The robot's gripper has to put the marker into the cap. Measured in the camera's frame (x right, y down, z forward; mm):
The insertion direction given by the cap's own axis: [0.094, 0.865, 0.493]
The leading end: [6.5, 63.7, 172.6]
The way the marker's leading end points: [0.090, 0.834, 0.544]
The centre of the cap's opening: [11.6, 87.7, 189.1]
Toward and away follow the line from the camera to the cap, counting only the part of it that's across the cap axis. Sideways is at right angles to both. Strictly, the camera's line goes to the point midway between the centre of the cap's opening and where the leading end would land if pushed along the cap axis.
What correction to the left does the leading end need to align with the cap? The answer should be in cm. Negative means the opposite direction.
-0.2
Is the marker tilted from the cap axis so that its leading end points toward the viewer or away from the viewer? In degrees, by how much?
away, 3 deg
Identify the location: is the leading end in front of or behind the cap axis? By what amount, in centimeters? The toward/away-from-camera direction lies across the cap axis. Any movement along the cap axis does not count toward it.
in front, 0.2 cm
